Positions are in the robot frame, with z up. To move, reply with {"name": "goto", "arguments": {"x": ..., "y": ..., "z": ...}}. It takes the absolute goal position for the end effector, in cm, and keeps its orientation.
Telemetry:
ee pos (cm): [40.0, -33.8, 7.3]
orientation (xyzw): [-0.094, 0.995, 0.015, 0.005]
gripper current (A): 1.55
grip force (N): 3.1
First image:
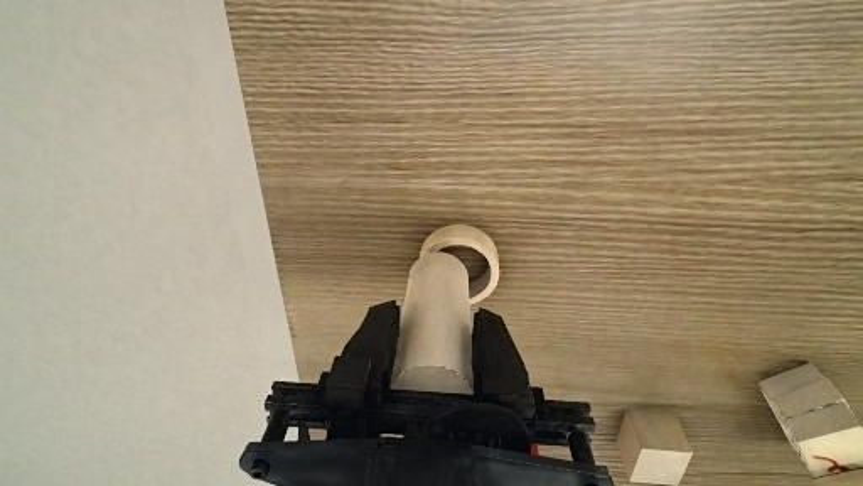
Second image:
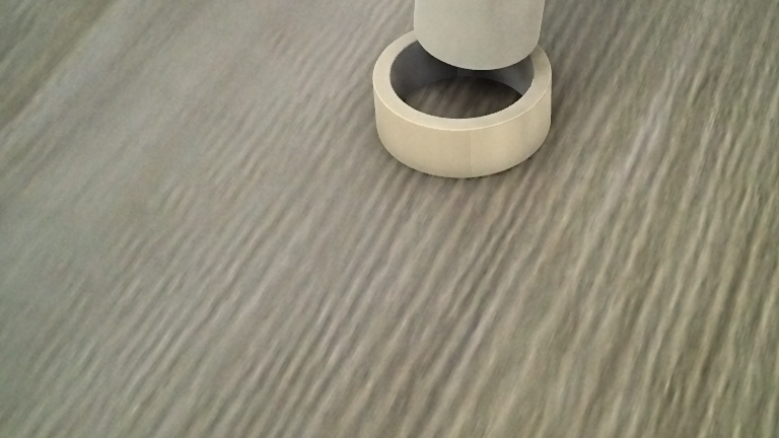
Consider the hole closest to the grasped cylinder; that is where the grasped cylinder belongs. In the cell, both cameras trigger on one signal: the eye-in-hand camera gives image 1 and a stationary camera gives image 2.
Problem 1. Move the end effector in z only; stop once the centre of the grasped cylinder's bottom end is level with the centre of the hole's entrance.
{"name": "goto", "arguments": {"x": 40.0, "y": -33.8, "z": 6.8}}
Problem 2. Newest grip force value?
3.1 N
